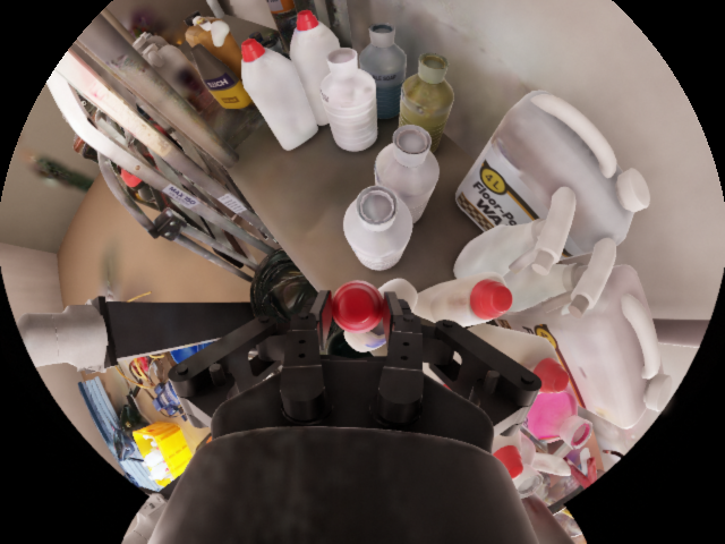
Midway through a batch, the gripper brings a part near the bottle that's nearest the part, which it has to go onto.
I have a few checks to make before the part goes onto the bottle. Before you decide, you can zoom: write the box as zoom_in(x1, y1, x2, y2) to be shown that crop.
zoom_in(300, 240, 420, 360)
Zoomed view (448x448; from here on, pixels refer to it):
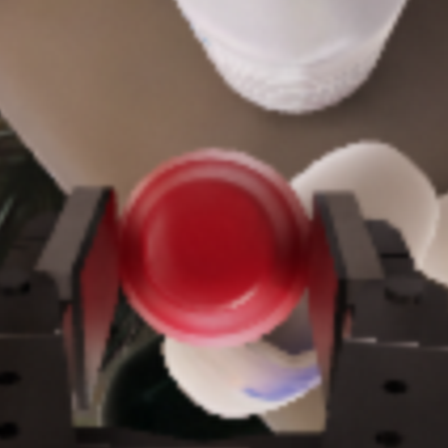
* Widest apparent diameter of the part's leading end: 198 px
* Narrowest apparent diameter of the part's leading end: 196 px
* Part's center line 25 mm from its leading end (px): (208, 246)
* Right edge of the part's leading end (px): (313, 248)
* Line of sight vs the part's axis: 2°
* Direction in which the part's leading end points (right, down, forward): [0.01, 0.15, 0.99]
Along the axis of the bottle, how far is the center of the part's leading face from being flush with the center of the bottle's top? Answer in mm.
Unclear when looking along the axis: roughly 18 to 39 mm. A side view would settle it.
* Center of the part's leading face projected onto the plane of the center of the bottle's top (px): (226, 243)
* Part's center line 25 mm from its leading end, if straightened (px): (198, 255)
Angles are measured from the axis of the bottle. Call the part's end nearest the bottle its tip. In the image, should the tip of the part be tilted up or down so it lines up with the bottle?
up
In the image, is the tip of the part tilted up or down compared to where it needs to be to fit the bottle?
down
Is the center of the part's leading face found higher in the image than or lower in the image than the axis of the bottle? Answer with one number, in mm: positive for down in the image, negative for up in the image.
-12
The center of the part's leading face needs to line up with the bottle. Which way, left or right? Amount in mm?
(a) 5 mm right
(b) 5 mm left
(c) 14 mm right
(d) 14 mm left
c
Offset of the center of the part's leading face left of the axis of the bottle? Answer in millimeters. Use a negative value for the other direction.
14
